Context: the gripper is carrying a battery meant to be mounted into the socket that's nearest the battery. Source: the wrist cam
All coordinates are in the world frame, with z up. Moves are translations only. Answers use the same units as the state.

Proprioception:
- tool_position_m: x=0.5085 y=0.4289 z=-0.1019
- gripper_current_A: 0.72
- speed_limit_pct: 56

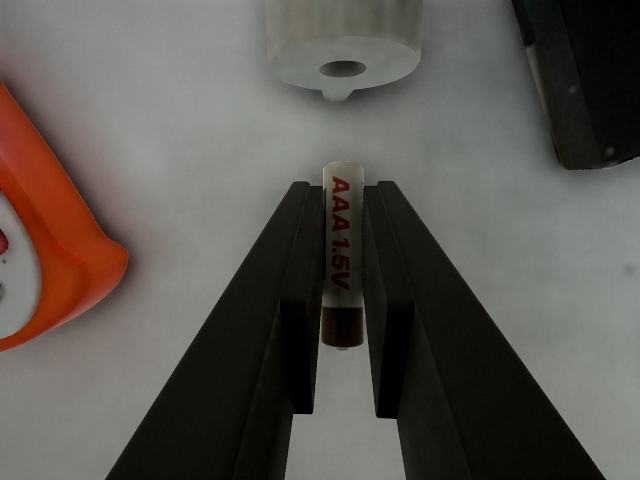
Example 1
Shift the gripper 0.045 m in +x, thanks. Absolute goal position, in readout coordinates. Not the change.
x=0.5535 y=0.4289 z=-0.1019
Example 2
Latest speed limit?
56%
